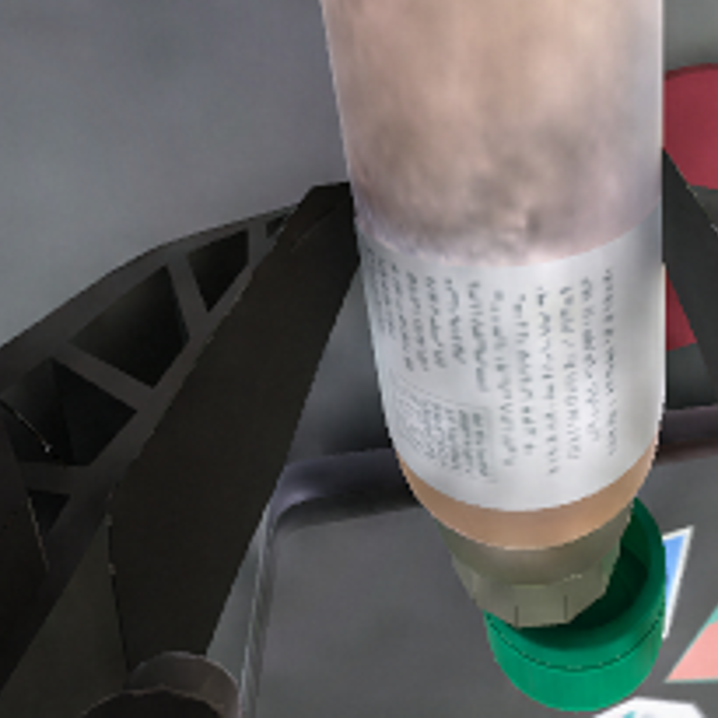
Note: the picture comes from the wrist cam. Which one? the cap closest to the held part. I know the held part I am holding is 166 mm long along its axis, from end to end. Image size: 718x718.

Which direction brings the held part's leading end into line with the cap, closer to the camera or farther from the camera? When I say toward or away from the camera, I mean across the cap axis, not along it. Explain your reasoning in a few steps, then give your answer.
Leading end at [535, 535], cap at [569, 547]
Gap along the axis ≈ 6.6 mm
Pushed straight in, it lands at [537, 561]
Its miss has a component of 11.3 px closer to the camera
Scale that way ≈ 4.49 px/mm
Offset = 11.3 / 4.49 = 2.5 mm
=> Farther
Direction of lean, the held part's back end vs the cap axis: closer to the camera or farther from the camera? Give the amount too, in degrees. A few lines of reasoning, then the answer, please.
If it were straight, the held part would be seen about 41° from end-on
It's seen about 37° from end-on
Its back end leans 41 - 37 = 4° closer to the camera, so its leading end points farther from the camera
=> Closer, 4°
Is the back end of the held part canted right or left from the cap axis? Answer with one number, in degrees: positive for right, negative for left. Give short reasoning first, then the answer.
Leading end at [535, 535]
50 mm back along its center line: [519, 338]
If it were straight, that would be at [517, 327]
The difference has a component of 1.0 px right
At about 5.25 px/mm, that's 1.0 / 5.25 = 0.2 mm
Its back end leans asin(0.2 / 50) = 0° that way
=> 0
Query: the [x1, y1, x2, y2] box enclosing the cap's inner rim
[491, 479, 650, 631]
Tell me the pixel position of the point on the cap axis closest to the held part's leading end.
[568, 522]
